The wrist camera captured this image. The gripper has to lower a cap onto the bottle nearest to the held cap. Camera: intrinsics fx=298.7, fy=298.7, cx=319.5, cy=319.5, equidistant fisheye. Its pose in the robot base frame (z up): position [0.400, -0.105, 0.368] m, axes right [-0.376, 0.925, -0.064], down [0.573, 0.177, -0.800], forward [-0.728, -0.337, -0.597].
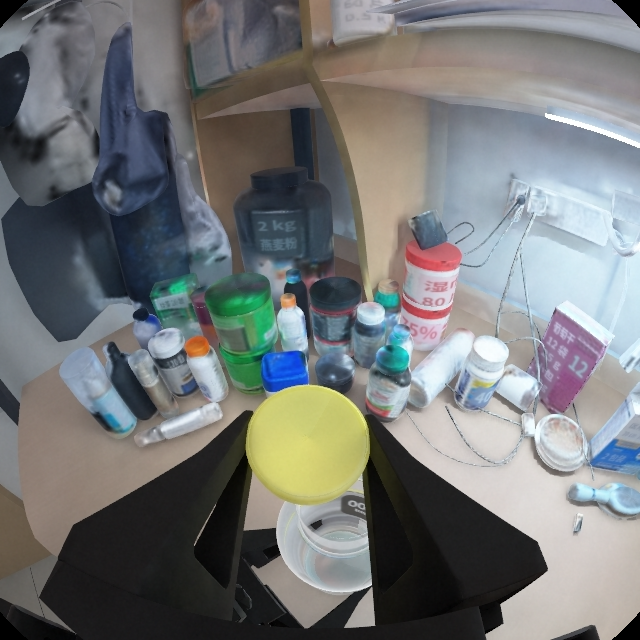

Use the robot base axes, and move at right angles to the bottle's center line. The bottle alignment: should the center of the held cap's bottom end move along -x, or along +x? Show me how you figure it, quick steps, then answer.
Move right ≈ 11.3 mm, along [-0.47, 0.88, 0.00]
Move to the far side ≈ -16.0 mm, along [-0.88, -0.47, 0.00]
x: 11.3 × -0.47 + -16.0 × -0.88 = 8.8 mm
=> +x

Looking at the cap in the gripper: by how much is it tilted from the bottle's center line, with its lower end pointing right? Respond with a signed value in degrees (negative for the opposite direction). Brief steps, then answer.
Lower end at (307, 451)
10 mm back along its center line: (307, 444)
If it were straight, that would be at (305, 438)
The difference has a component of 2.3 px right
At about 2.87 px/mm, that's 2.3 / 2.87 = 0.8 mm
Its upper end leans asin(0.8 / 10) = 5° that way, so its lower end points left
=> -5

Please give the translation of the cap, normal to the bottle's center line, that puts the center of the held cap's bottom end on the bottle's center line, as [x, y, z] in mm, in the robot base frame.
[8.9, 17.4, 0.0]

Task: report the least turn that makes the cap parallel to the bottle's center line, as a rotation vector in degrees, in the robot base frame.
[11, -10, 0]

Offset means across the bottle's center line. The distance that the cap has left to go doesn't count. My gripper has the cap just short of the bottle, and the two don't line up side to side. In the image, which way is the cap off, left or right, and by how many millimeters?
Left, 11.3 mm

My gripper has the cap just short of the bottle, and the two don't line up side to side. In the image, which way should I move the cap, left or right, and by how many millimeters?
Right, 11.3 mm

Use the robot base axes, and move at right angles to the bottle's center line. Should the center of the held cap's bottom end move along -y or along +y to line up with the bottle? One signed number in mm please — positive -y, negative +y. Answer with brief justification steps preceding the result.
Move right ≈ 11.3 mm, along [-0.47, 0.88, 0.00]
Move to the far side ≈ -16.0 mm, along [-0.88, -0.47, 0.00]
y: 11.3 × 0.88 + -16.0 × -0.47 = 17.5 mm
=> -17.5

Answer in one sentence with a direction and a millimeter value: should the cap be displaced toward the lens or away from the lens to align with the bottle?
It should be displaced 16.0 mm toward the lens.

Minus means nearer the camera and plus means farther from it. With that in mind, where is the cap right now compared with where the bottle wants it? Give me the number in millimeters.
+16.0 mm

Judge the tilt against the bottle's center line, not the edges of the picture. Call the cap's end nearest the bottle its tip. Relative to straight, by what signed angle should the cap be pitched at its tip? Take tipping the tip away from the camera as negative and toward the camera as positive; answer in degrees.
+14°
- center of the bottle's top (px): (343, 496)
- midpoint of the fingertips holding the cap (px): (308, 425)
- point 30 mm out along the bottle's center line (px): (343, 464)
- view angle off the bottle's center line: 19°
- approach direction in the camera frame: [0.06, 0.80, 0.60]
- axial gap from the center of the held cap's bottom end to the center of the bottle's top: 11.1 mm
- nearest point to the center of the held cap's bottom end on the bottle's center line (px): (343, 486)
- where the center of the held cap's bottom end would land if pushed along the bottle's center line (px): (310, 464)
